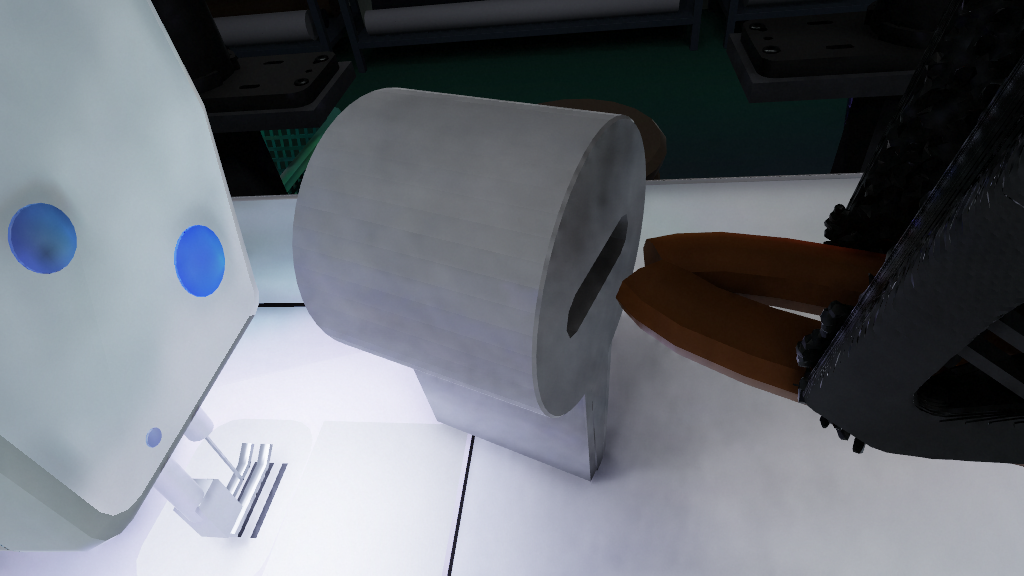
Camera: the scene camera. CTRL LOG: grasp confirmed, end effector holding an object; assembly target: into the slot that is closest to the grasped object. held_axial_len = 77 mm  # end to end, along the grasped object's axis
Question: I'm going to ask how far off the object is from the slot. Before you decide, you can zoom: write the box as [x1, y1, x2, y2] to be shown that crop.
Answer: [480, 10, 850, 380]
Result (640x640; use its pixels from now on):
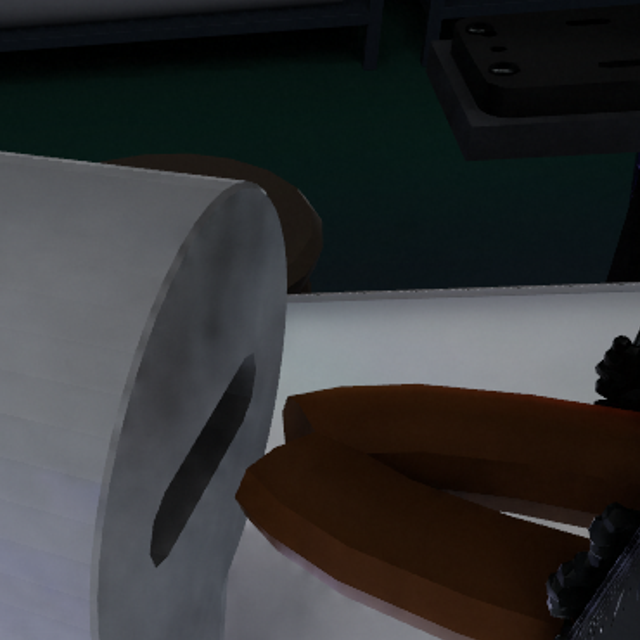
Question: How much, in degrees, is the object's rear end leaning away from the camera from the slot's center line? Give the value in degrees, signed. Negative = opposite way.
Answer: -1
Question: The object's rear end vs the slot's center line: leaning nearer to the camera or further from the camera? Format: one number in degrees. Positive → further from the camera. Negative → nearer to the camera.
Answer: -1
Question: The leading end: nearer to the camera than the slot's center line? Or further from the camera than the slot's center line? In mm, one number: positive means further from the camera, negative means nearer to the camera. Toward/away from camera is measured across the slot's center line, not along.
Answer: -9.0
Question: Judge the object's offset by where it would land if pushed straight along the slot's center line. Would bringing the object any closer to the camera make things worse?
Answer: Yes
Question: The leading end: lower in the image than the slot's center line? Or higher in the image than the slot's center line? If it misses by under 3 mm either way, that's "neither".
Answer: neither
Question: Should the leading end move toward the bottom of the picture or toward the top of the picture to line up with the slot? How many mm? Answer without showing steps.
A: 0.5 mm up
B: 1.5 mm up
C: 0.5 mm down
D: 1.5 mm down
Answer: D
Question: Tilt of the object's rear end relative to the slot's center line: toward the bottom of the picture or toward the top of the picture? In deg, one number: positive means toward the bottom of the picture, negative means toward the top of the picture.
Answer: 1
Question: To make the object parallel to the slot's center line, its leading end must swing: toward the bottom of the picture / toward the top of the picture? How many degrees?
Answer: down, 1°
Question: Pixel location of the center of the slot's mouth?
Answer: (207,453)
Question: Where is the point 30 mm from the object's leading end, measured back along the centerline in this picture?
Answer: (541,522)
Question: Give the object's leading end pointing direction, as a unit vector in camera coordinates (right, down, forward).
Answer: [-0.88, -0.25, 0.42]
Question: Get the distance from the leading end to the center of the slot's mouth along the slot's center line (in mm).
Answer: 8.4 mm
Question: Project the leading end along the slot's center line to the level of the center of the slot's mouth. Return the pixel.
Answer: (190,437)
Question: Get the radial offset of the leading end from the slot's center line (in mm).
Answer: 9.1 mm
